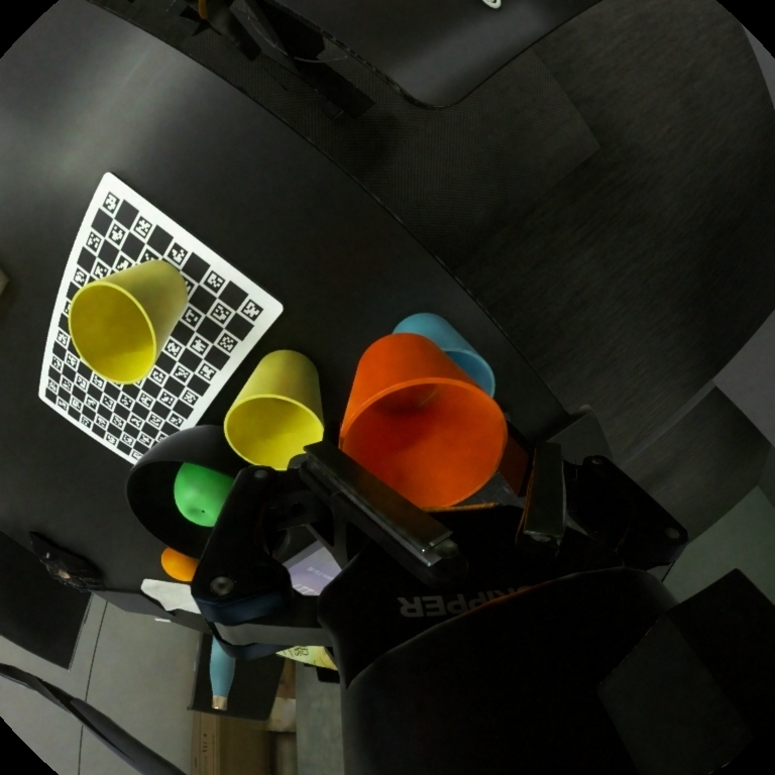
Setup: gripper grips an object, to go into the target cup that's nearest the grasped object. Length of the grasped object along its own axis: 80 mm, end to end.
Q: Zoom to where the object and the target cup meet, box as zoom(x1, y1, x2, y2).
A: zoom(270, 170, 590, 490)
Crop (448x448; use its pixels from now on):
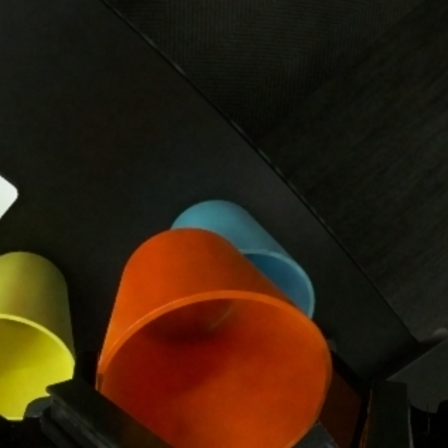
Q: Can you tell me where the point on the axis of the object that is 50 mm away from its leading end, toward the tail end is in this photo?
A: (202, 347)
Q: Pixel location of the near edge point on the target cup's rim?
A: (225, 257)
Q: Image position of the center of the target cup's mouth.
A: (241, 317)
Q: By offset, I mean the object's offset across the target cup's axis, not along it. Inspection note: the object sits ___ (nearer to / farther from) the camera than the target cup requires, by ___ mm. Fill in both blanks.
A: Nearer to, 31.7 mm
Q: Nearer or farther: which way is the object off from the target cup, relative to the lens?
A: Nearer
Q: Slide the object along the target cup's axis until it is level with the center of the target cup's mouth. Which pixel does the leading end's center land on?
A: (183, 279)
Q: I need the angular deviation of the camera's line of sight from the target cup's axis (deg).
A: 40°
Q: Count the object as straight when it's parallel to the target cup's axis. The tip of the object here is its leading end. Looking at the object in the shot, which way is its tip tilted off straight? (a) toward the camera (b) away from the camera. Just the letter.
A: b
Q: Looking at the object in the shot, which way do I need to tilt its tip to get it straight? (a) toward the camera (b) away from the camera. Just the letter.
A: a
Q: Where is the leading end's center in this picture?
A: (184, 286)
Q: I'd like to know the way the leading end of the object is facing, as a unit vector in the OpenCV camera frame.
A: [-0.09, -0.48, 0.87]
